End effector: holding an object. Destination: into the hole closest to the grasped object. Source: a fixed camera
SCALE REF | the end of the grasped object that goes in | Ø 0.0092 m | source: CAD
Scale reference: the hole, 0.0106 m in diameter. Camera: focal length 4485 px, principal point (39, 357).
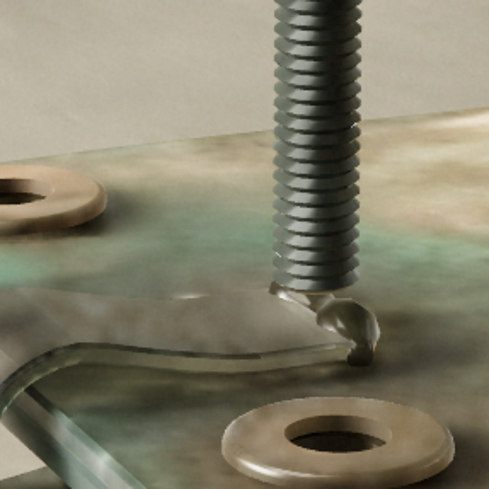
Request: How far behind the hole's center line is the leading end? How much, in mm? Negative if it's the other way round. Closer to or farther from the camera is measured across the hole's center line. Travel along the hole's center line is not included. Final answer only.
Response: 10
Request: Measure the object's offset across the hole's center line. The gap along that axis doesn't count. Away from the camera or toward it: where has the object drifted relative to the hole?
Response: Away from it
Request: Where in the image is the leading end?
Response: (315, 283)
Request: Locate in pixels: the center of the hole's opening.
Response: (338, 434)
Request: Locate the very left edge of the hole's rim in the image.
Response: (283, 433)
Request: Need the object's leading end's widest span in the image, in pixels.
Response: 86
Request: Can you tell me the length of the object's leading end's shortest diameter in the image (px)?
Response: 29
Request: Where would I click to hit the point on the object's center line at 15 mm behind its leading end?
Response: (316, 146)
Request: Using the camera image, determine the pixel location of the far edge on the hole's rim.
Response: (338, 415)
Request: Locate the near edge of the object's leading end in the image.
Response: (315, 297)
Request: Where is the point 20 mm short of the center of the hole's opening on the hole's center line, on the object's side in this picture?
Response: (341, 250)
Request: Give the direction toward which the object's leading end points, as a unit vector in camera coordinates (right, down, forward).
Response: [0.01, 0.94, 0.35]
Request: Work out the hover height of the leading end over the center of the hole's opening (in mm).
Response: 13
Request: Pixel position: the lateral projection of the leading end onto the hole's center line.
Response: (340, 312)
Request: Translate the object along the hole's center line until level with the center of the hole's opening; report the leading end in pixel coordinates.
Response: (313, 402)
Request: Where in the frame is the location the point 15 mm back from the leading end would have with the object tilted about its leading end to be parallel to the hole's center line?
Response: (317, 145)
